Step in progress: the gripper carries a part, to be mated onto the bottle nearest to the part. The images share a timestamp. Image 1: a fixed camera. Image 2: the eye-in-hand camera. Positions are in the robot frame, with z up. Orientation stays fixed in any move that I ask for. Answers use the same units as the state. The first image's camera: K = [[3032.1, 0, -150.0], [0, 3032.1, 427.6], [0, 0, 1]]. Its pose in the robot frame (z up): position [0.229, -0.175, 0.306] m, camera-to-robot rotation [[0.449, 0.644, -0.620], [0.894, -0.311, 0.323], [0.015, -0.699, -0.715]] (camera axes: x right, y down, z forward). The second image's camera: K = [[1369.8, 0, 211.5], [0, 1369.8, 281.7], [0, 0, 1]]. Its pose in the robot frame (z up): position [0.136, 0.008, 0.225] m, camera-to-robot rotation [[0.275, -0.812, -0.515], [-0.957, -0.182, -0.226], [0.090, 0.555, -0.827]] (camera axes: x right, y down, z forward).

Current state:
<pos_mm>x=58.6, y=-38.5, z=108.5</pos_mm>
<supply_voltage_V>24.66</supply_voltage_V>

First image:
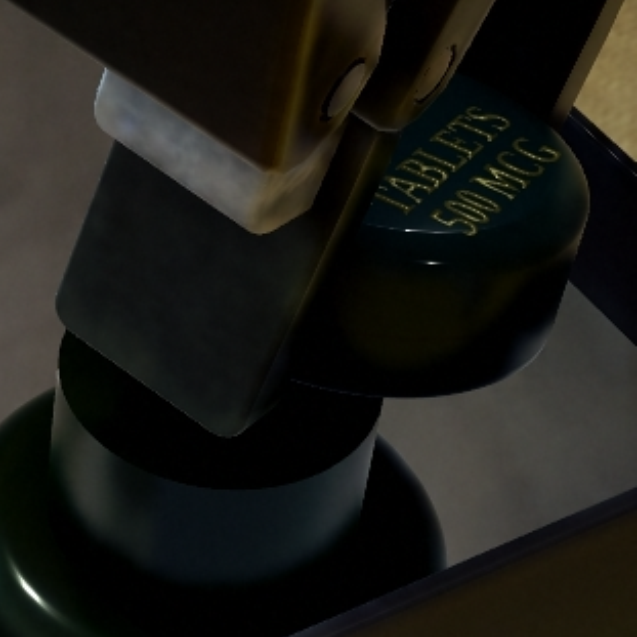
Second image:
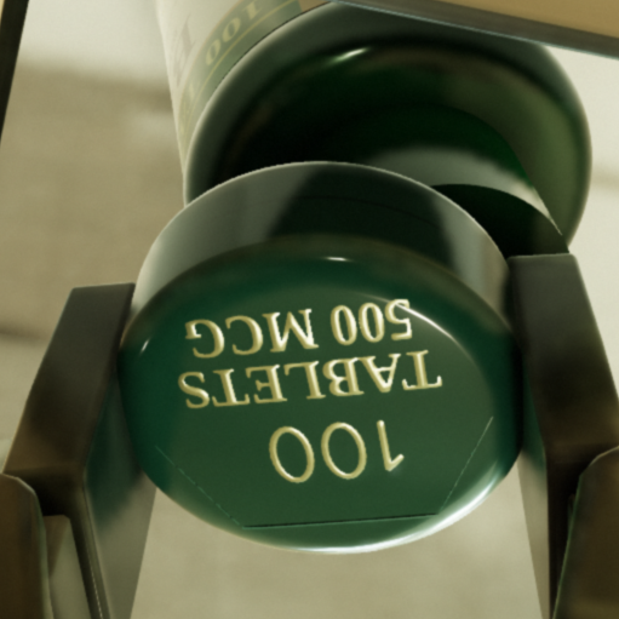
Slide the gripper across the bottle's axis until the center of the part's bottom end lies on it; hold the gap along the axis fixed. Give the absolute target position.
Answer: x=59.3, y=-51.9, z=108.5
